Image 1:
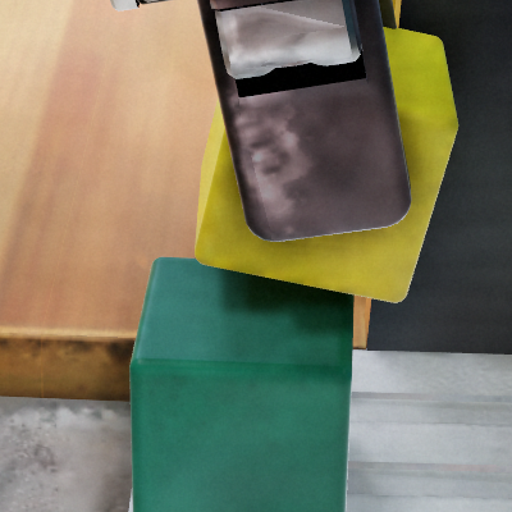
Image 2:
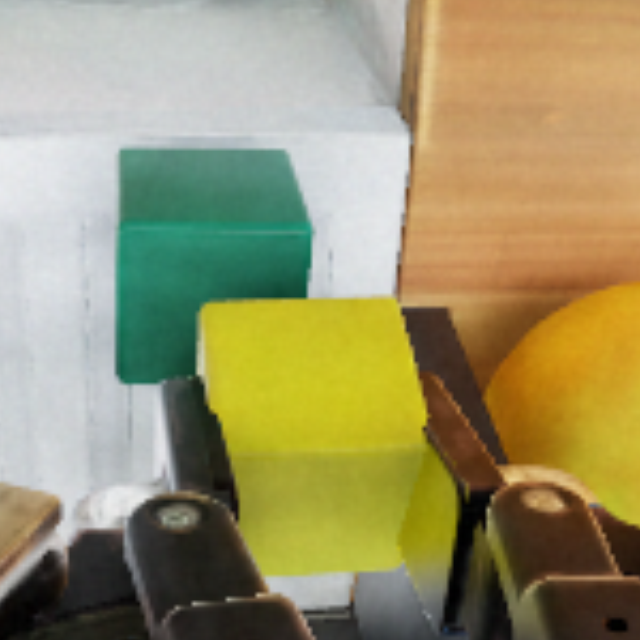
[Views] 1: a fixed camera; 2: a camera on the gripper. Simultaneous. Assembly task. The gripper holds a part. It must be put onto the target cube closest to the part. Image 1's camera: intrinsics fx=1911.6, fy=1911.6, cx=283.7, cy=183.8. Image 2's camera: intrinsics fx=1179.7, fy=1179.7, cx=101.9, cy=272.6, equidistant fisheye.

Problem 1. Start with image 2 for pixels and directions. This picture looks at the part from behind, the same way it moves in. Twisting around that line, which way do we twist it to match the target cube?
Clockwise.
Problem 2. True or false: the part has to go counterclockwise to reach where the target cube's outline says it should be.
False.
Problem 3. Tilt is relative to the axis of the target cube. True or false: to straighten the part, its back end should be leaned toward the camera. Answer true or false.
true
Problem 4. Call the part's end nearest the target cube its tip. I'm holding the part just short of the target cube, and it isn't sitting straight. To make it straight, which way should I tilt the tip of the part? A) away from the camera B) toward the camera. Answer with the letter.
A
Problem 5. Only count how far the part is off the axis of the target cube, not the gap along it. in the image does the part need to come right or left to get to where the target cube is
left
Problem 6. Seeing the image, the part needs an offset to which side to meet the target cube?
The left
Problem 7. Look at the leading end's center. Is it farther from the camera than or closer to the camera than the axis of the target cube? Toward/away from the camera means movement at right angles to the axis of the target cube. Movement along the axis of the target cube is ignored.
farther
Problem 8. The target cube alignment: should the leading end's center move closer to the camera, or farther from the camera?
closer
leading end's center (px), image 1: (298, 236)
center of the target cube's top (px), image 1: (248, 308)
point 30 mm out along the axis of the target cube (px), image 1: (255, 112)
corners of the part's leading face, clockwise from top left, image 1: (200, 169), (394, 209), (404, 309), (190, 266)
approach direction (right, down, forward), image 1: [-0.04, 0.88, 0.47]
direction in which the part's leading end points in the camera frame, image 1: [-0.22, 0.87, 0.45]
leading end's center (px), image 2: (291, 365)
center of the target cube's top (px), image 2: (213, 312)
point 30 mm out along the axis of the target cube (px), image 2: (229, 437)
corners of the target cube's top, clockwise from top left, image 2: (118, 227), (318, 230), (299, 389), (115, 389)
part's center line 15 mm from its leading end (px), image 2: (304, 440)
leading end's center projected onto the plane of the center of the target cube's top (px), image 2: (287, 346)
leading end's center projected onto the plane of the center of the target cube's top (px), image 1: (296, 266)
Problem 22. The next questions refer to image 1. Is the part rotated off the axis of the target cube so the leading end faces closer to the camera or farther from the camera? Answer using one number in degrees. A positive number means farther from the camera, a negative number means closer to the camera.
-1
